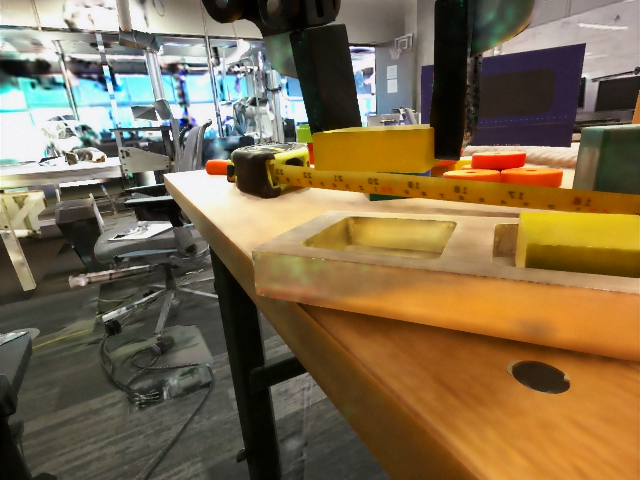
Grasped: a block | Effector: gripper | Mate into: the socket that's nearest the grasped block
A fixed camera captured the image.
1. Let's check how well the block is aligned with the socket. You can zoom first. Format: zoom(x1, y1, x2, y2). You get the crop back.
zoom(280, 80, 530, 330)
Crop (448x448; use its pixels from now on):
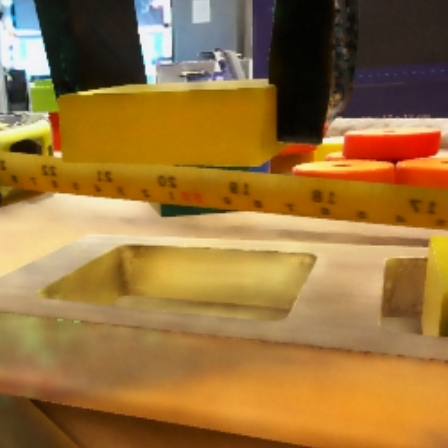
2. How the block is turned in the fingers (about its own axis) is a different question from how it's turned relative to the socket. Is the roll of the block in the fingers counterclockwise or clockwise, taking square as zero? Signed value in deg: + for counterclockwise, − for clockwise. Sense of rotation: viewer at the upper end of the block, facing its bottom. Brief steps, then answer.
Across its bottom, its midline runs from [96, 151] to [283, 153]
Square in the fingers, that would run from [101, 149] to [280, 155]
So it's rolled about 7° counterclockwise
Answer: 7
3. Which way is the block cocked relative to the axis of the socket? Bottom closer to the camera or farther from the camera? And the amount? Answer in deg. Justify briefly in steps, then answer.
If it were straight, the block would be seen about 84° from end-on
It's seen about 82° from end-on
Its upper end leans 84 - 82 = 2° closer to the camera, so its bottom points farther from the camera
Answer: farther, 2°
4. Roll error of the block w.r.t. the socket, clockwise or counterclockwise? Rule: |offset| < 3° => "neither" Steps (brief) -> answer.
Across its bottom, its midline runs from [96, 151] to [283, 153]
Matched to the socket, that would run from [95, 151] to [283, 152]
So it's rolled about 1° clockwise
Answer: neither
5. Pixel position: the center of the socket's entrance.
[184, 275]
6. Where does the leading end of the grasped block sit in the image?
[183, 152]
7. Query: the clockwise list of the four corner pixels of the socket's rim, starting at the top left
[29, 300], [121, 244], [319, 253], [285, 324]
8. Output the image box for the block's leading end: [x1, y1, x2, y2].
[61, 141, 298, 167]
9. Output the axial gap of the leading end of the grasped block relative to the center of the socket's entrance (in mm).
20.6 mm
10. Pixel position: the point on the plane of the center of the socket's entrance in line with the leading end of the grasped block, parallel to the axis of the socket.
[185, 271]
